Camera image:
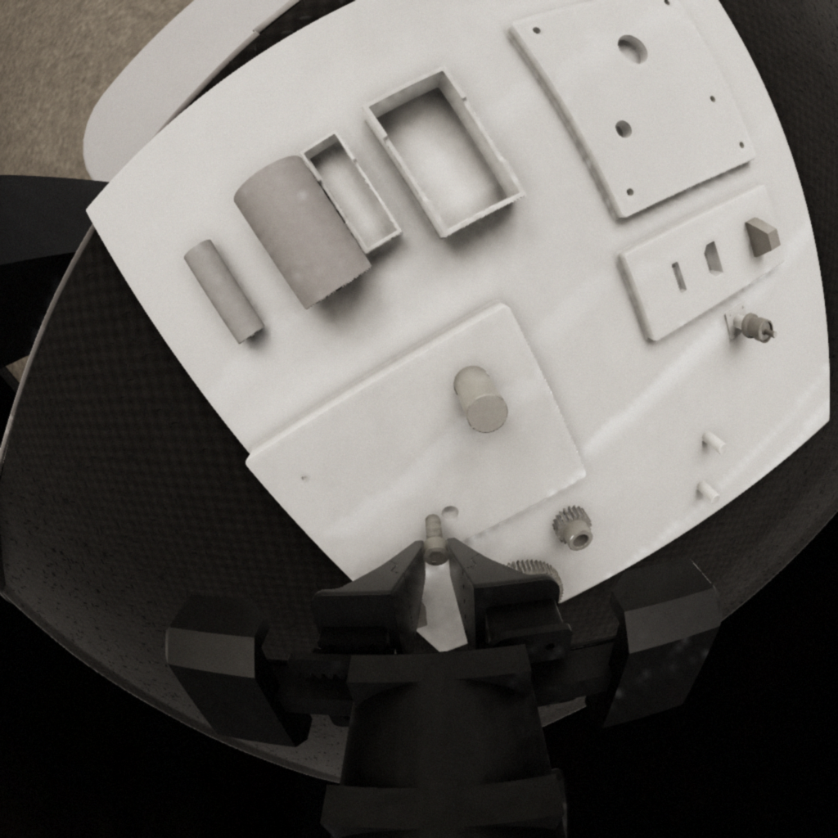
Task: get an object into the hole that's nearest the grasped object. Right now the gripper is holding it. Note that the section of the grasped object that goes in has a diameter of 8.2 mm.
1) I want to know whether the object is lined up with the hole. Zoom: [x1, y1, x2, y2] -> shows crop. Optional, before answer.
[380, 500, 480, 600]
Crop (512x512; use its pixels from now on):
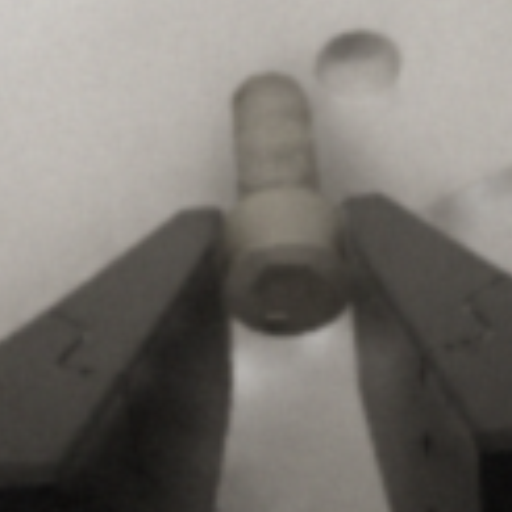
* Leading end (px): [270, 102]
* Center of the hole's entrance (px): [358, 67]
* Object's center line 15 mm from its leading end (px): [279, 197]
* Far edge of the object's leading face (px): [275, 132]
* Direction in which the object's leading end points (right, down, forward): [-0.04, -0.42, 0.91]
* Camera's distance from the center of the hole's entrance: 22.3 cm
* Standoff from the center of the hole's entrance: 1.5 mm
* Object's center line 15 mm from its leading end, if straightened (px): [281, 195]
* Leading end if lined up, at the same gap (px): [359, 75]
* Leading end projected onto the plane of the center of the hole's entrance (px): [269, 94]
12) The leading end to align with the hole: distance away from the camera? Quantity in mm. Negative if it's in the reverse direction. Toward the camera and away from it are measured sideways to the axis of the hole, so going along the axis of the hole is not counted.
-1.7
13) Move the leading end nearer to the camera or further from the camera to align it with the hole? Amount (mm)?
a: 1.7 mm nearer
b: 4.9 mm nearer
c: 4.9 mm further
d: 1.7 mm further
a
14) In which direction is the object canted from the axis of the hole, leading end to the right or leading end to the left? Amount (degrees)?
1° right
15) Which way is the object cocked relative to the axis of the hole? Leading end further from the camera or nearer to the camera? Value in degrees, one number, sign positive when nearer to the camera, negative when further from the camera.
1
